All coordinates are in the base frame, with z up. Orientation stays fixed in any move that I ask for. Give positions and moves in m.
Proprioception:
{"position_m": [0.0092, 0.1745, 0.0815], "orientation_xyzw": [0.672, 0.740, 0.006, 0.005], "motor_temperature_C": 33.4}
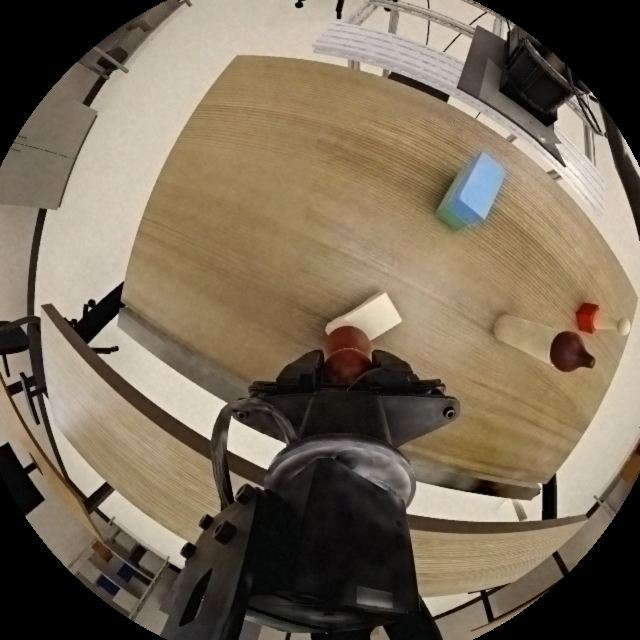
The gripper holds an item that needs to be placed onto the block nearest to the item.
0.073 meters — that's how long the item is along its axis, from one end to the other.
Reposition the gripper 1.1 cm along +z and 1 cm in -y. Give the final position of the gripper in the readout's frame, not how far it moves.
[0.0092, 0.1645, 0.0925]
